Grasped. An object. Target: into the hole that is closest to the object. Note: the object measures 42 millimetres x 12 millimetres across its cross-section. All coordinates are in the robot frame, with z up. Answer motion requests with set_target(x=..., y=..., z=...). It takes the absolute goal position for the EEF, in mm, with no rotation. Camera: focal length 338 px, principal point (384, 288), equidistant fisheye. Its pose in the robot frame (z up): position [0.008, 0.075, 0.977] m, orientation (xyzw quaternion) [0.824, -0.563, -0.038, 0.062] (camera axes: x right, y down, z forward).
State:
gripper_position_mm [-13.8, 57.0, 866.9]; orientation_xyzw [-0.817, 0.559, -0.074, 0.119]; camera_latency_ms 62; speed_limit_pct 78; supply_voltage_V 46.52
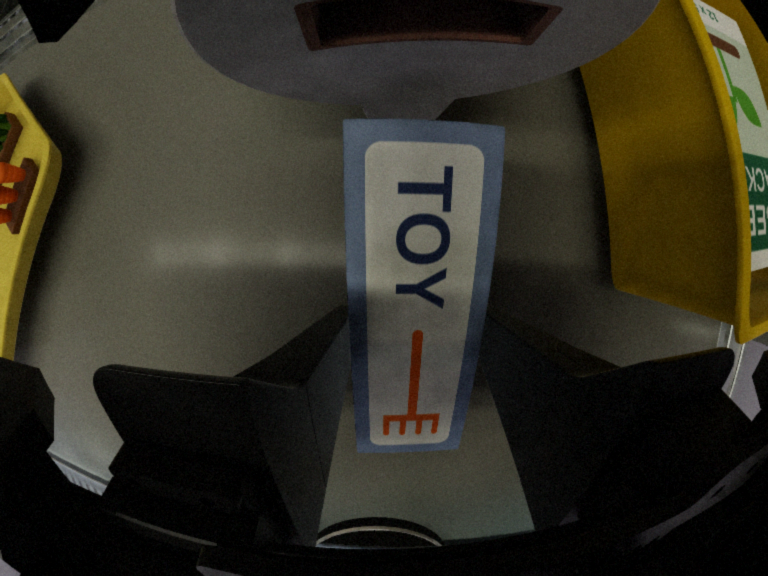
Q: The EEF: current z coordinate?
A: 866.9 mm
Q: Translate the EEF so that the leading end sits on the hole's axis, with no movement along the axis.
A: set_target(x=-13.7, y=56.9, z=896.1)
